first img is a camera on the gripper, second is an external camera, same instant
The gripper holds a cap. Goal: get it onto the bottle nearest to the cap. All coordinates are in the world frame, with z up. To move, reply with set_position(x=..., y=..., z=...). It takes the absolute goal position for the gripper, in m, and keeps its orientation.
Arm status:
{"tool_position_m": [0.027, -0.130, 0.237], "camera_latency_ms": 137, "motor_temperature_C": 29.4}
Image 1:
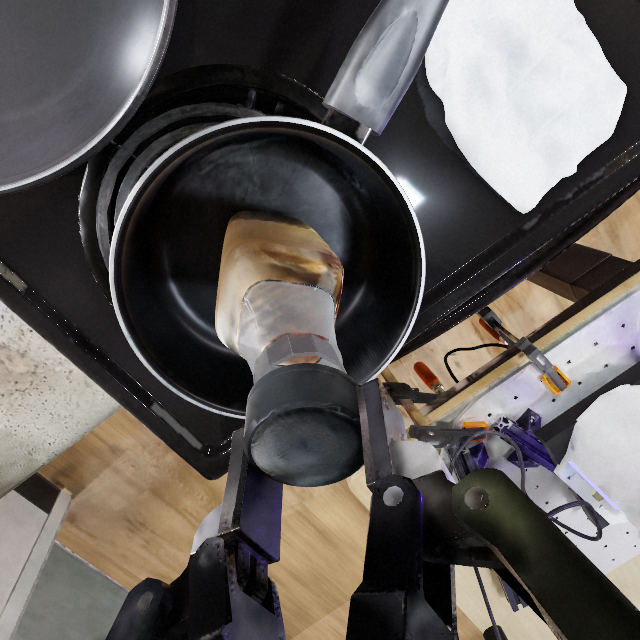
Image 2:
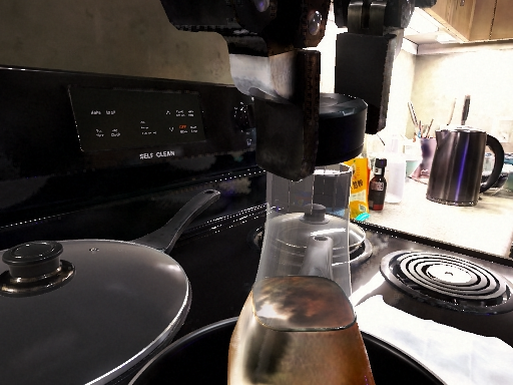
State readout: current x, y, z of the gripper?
[0.027, -0.130, 0.237]
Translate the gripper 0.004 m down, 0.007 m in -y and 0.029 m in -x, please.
set_position(x=-0.002, y=-0.137, z=0.233)
